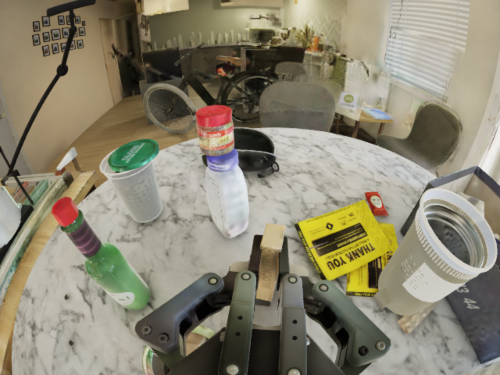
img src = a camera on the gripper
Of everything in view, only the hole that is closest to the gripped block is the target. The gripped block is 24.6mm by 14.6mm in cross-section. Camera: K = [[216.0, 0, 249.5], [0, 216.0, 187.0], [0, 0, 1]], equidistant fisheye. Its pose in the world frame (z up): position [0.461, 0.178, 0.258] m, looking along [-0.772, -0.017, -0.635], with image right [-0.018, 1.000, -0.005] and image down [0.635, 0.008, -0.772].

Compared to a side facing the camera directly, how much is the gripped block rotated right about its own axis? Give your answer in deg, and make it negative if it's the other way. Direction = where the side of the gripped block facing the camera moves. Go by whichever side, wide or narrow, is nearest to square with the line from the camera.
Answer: -4

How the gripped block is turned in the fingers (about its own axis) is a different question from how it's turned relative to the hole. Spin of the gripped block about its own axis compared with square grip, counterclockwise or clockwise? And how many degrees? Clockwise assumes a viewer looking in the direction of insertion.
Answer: 8° clockwise

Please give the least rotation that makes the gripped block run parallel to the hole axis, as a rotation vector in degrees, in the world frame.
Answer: [1, 7, 0]

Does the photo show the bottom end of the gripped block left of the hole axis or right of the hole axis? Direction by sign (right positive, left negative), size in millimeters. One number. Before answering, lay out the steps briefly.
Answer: Leading end at [266, 289], hole at [262, 292]
Gap along the axis ≈ 17.4 mm
Pushed straight in, it lands at [265, 296]
Its miss has a component of 3.0 px right
Scale that way ≈ 0.97 px/mm
Offset = 3.0 / 0.97 = 3.1 mm
=> +3.1

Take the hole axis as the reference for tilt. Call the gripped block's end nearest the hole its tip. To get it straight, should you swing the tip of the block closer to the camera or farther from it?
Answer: farther

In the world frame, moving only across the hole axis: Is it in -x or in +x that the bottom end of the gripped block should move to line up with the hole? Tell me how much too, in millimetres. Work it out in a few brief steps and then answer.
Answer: Move right ≈ -3.1 mm, along [0.13, 0.99, 0.00]
Move away from the camera ≈ 4.2 mm, along [-0.99, 0.13, 0.00]
x: -3.1 × 0.13 + 4.2 × -0.99 = -4.6 mm
=> 4.6 mm -x

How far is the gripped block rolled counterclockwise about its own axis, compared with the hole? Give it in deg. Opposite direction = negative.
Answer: -7

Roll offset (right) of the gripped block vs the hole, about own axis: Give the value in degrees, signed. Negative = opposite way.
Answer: -7

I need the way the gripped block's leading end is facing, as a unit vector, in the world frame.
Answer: [0.12, -0.02, -0.99]

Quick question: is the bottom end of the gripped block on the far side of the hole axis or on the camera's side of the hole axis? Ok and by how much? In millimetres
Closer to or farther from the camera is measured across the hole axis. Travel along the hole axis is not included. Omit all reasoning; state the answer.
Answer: 4.2 mm to the camera's side

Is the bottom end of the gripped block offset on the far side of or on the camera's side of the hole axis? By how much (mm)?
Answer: 4.2 mm to the camera's side

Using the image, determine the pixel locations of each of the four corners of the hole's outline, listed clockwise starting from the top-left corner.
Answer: [254, 278], [273, 280], [271, 306], [251, 304]

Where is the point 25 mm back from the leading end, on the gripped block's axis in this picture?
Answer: [268, 275]

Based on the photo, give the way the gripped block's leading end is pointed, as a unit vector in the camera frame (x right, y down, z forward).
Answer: [-0.02, 0.84, 0.54]

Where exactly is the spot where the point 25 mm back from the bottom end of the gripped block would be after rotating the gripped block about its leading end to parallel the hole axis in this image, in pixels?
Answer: [267, 278]
